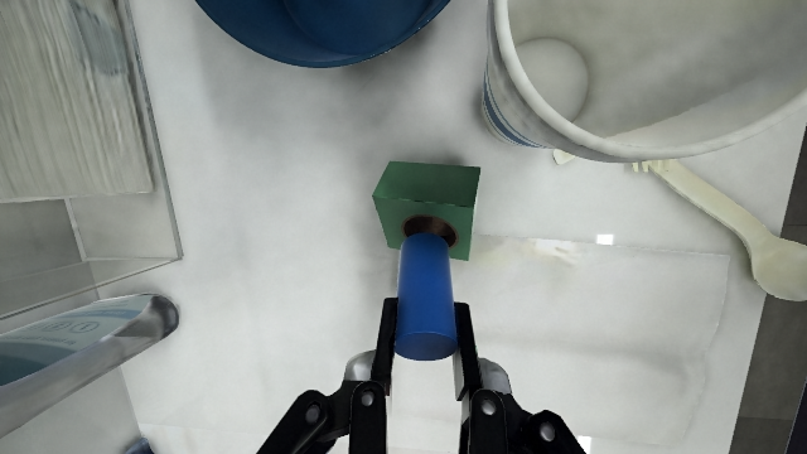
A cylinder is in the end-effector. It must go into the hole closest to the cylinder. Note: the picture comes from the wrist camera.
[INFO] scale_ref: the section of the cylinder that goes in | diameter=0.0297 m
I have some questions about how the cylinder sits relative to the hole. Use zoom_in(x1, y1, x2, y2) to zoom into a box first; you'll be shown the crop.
zoom_in(290, 190, 490, 390)
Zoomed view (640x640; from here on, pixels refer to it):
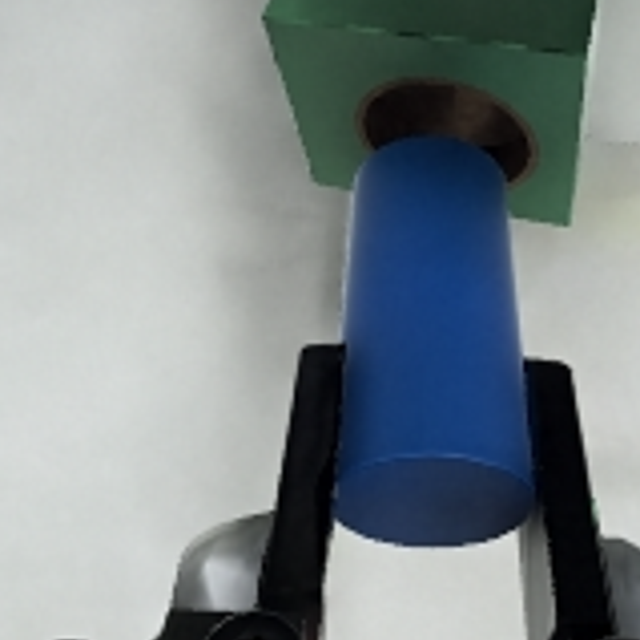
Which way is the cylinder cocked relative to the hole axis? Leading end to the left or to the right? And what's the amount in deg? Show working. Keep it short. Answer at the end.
Leading end at [429, 190]
50 mm back along its center line: [431, 435]
If it were straight, that would be at [354, 446]
The difference has a component of 68.9 px to the right
At about 6.55 px/mm, that's 68.9 / 6.55 = 10.5 mm
Its tail end leans asin(10.5 / 50) = 12° that way, so its leading end points to the left
=> left, 12 degrees
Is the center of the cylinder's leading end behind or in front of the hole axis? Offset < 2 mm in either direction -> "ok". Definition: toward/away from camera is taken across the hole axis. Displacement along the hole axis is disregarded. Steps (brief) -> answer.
Leading end at [429, 190], hole at [444, 140]
Gap along the axis ≈ 9.7 mm
Pushed straight in, it lands at [440, 150]
Its miss has a component of 10.9 px away from the viewer
Scale that way ≈ 2.95 px/mm
Offset = 10.9 / 2.95 = 3.7 mm
=> behind
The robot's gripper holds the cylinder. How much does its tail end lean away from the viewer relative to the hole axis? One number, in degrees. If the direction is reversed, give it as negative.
-12
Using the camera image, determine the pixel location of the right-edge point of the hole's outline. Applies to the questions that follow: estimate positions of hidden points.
[527, 165]
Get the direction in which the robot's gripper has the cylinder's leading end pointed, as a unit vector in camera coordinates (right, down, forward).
[0.05, -0.66, 0.75]
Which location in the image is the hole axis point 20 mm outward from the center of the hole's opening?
[420, 225]
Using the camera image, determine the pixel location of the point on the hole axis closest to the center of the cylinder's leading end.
[433, 180]
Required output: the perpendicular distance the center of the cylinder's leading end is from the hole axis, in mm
3.7 mm
